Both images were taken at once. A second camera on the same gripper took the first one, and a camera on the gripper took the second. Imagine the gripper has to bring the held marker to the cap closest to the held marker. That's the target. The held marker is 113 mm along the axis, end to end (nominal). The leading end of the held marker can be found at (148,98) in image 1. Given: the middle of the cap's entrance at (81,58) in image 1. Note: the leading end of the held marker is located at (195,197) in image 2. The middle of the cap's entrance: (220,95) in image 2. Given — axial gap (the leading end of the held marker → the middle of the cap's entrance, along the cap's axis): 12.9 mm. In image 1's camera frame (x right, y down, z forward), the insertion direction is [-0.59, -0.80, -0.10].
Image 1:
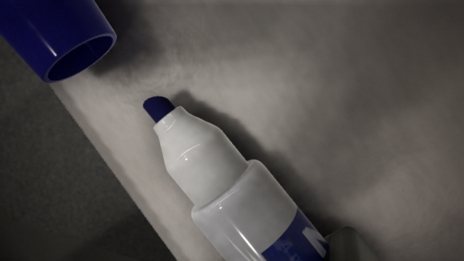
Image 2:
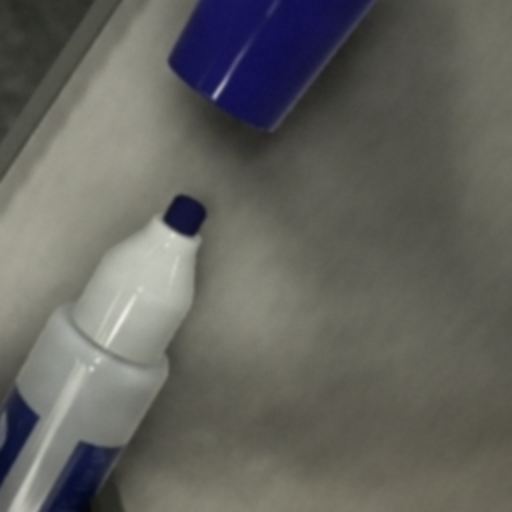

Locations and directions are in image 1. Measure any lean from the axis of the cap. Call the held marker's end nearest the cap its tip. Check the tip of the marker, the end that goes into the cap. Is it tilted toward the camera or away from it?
Away from it

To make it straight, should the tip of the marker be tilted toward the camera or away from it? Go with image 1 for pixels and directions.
The tip should be tilted 2.9° toward the camera.

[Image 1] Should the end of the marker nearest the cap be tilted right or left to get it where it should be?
right

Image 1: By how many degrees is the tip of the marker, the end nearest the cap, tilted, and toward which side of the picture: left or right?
2.0° to the left
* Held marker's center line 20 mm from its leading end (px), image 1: (215,180)
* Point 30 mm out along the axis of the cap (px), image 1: (180,187)
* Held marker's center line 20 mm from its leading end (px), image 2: (120,326)
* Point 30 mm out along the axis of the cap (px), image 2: (92,290)
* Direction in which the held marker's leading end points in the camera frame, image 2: [0.49, -0.82, -0.30]
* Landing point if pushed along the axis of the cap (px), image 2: (252,112)
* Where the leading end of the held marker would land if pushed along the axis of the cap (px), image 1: (105,42)

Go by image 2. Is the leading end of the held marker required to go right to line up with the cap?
No

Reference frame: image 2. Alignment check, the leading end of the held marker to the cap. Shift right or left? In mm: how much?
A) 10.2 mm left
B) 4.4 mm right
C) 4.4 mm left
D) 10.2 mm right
C
